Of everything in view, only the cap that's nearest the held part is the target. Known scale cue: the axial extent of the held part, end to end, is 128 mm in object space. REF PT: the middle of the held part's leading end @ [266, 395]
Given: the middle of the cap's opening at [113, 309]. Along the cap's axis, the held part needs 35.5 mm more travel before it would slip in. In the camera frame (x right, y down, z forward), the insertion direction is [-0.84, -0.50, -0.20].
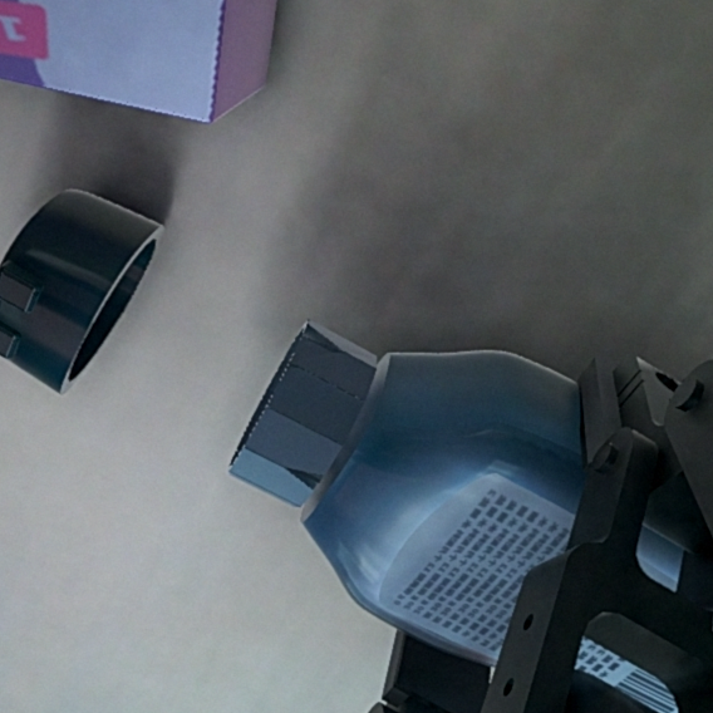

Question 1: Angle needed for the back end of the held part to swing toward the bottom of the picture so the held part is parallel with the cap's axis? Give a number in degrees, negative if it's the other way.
1
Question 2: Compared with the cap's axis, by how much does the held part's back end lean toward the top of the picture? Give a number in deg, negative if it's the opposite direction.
1
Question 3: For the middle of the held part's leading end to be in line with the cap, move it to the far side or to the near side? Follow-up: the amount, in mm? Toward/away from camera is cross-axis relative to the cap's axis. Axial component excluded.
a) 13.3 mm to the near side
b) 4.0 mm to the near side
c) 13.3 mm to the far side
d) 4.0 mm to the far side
c
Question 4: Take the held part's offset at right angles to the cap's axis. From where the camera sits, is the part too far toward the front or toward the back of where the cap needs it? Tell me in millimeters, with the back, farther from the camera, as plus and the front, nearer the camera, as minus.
-13.3 mm
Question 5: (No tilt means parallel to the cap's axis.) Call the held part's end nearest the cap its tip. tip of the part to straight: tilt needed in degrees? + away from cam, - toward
-3°
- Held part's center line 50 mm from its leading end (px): [475, 506]
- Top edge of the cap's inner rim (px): [156, 238]
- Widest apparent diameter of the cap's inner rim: 166 px
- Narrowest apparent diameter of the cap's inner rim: 20 px
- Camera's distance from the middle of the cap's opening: 17.5 cm
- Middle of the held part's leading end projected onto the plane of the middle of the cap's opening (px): [106, 306]
